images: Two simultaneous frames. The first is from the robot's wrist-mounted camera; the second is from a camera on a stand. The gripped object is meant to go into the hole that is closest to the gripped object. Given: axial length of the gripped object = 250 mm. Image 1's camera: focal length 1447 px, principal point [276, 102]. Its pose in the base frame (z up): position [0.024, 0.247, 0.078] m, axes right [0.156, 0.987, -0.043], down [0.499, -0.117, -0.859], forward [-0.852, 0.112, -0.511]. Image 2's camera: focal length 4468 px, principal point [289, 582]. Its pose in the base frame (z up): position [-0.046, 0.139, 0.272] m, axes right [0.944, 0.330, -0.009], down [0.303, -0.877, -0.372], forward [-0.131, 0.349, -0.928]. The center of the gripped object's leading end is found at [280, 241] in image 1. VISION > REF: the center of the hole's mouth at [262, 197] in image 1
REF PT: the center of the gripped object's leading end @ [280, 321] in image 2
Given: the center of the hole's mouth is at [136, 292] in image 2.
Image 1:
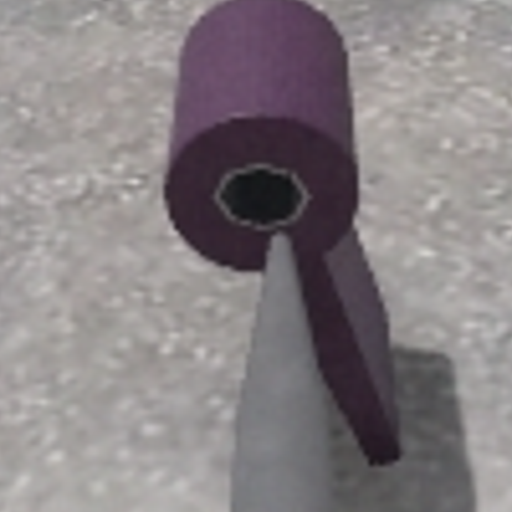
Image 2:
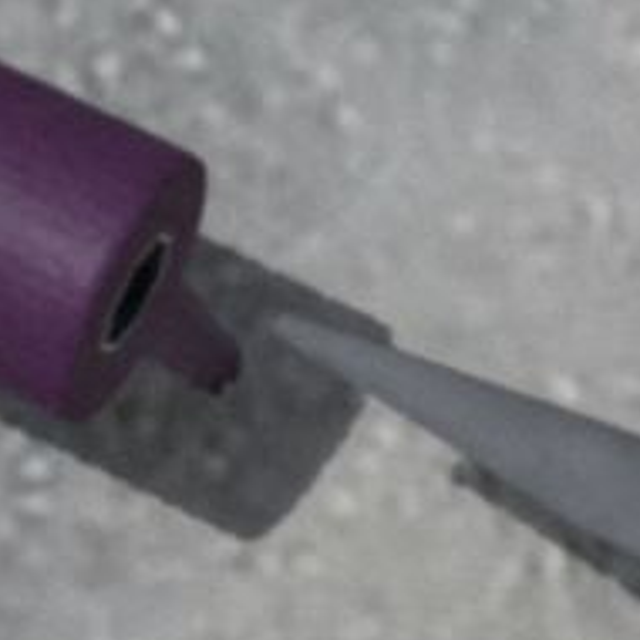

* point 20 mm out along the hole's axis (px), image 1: [260, 317]
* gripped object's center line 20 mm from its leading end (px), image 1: [281, 378]
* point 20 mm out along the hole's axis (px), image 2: [390, 415]
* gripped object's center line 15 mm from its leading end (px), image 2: [473, 415]
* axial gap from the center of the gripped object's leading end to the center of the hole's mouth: 10 mm
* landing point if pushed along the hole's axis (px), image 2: [149, 258]
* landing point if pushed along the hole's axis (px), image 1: [280, 183]

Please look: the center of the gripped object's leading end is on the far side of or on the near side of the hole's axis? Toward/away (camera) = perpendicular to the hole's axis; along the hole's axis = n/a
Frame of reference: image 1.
near side

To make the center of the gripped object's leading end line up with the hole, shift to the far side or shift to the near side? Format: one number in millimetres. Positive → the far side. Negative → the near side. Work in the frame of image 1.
+2
